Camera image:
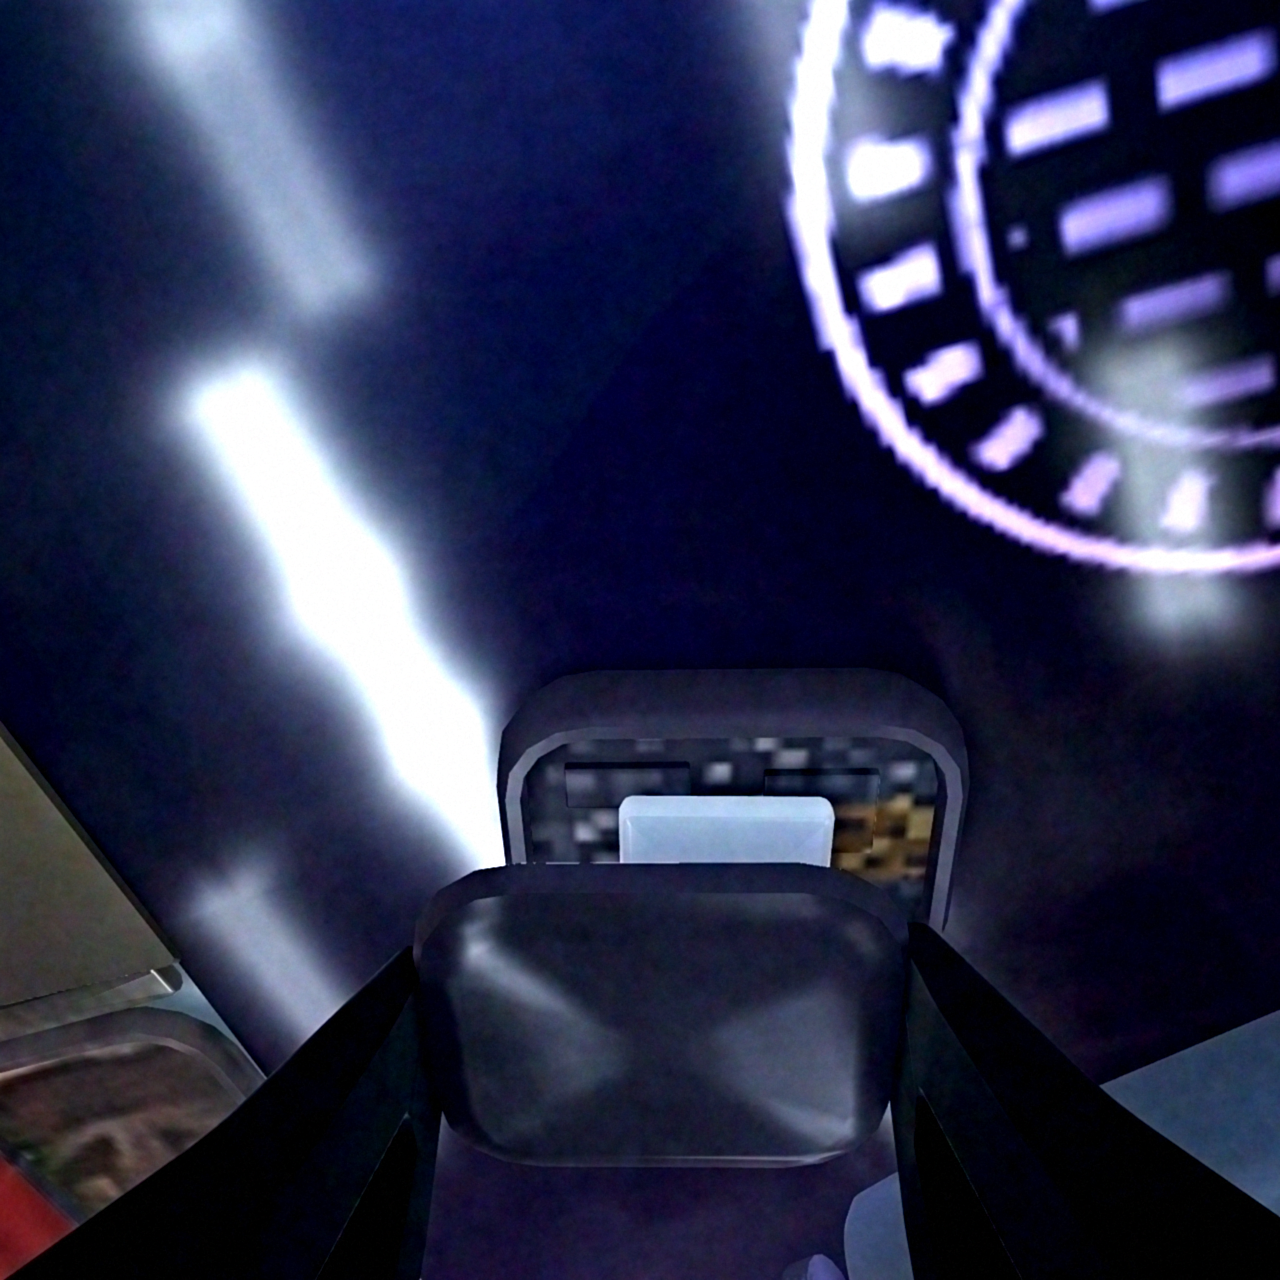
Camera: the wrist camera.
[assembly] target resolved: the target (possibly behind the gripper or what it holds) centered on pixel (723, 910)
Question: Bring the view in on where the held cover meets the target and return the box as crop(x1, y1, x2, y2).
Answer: crop(330, 610, 1000, 1280)
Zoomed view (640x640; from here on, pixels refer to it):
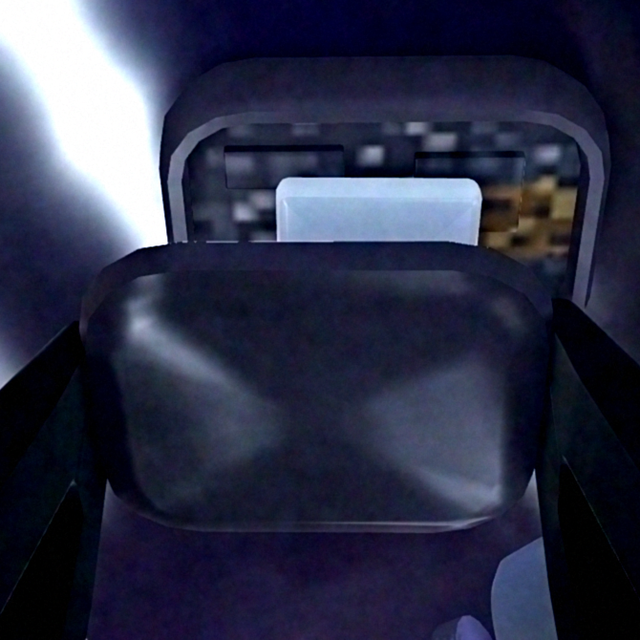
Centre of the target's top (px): (376, 287)
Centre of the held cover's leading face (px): (316, 384)
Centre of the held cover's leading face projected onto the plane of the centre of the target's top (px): (317, 299)
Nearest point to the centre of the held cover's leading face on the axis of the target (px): (380, 372)
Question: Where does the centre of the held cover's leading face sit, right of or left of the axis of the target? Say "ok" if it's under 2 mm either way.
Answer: Left
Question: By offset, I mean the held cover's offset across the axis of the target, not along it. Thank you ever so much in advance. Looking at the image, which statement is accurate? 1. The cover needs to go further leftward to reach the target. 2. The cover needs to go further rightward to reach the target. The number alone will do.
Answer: 2
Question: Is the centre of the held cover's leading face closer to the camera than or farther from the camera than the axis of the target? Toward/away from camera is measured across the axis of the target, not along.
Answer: Farther
